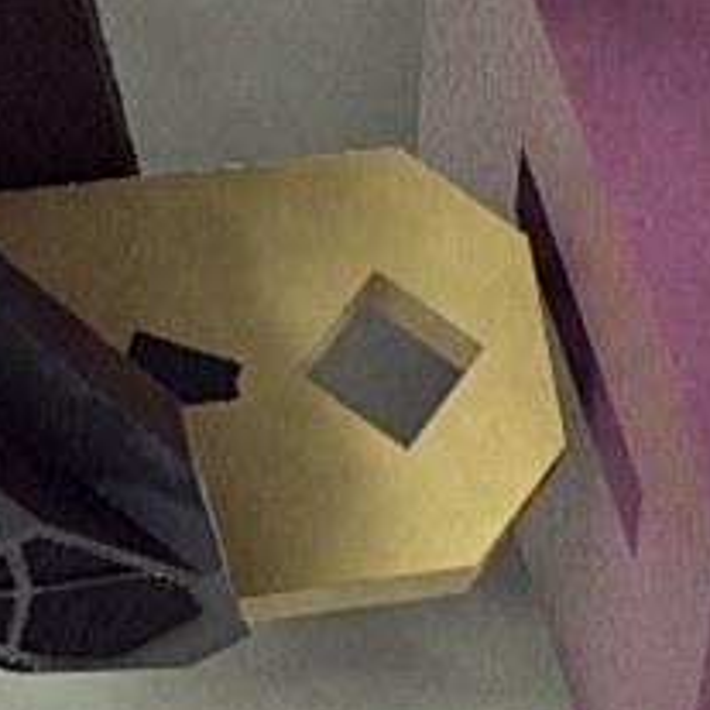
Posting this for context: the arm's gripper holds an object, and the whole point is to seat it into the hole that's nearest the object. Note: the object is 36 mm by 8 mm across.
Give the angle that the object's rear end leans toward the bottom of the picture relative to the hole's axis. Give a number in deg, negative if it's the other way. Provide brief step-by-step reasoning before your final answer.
Leading end at (541, 354)
20 mm back along its center line: (300, 385)
If it were straight, that would be at (302, 397)
The difference has a component of 12.0 px toward the top of the picture
At about 12.38 px/mm, that's 12.0 / 12.38 = 1.0 mm
Its rear end leans asin(1.0 / 20) = 3° that way, so its leading end points toward the bottom of the picture
Answer: -3
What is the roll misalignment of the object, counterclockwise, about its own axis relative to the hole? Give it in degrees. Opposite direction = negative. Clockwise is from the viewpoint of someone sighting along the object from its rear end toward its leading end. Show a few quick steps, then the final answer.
Across its leading end, its midline runs from (519, 235) to (564, 476)
Matched to the hole, that would run from (514, 256) to (569, 455)
So it's rolled about 20° clockwise
Answer: -20
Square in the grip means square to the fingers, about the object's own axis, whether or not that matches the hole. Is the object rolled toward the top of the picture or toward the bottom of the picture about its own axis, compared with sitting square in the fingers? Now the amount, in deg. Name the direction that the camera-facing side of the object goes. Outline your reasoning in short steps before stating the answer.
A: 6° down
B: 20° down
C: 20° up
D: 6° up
Across its leading end, its midline runs from (519, 235) to (564, 476)
Square in the fingers, that would run from (514, 256) to (569, 455)
So it's rolled about 20° toward the bottom of the picture
Answer: B
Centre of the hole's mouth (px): (576, 347)
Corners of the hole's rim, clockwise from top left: (520, 140), (643, 492), (634, 561), (514, 212)
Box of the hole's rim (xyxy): [514, 140, 643, 561]
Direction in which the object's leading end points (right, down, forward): [0.96, -0.12, 0.26]
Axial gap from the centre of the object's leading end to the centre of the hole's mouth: 2.9 mm
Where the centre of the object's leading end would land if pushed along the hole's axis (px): (576, 348)
